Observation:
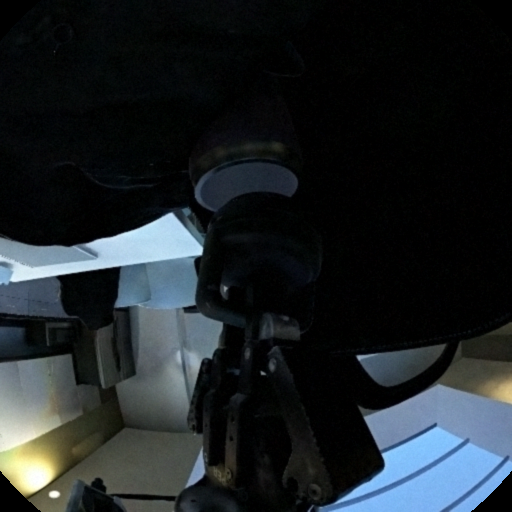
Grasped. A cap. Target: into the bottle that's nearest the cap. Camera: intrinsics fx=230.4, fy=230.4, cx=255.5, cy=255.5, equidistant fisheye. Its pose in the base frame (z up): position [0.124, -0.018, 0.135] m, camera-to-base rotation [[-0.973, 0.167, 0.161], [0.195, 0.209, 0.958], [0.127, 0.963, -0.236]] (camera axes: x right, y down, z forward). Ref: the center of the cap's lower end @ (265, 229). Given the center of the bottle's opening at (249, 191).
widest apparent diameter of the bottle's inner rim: 98 px
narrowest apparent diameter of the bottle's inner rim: 50 px
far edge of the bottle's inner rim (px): (253, 211)
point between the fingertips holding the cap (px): (253, 282)
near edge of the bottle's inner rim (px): (243, 162)
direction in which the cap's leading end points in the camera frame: [0.10, -0.83, 0.55]
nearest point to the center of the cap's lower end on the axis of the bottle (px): (254, 227)
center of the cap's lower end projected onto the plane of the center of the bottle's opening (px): (260, 195)
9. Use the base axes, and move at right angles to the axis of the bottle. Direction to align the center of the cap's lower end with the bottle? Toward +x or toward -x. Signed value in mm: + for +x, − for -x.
6.3
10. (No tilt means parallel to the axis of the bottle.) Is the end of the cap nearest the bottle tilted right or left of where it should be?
right
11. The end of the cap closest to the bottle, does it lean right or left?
It leans right.
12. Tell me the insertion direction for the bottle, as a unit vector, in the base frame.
[0.00, 0.00, -1.00]
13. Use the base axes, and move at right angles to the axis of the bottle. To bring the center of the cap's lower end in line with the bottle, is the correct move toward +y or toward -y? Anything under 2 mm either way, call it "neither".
-y
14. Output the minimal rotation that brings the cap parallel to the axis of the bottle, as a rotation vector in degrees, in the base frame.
[-22, -9, 0]
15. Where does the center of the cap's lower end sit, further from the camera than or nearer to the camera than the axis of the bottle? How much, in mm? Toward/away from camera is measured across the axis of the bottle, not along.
7.5 mm further
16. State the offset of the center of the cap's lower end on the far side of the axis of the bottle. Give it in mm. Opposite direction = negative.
7.5
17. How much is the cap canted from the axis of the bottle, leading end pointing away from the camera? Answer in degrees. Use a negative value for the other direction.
21
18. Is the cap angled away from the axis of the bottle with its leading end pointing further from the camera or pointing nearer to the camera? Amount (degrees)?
21 degrees further
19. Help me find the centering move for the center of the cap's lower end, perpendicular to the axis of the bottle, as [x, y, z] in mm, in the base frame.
[6.3, -8.4, 0.0]
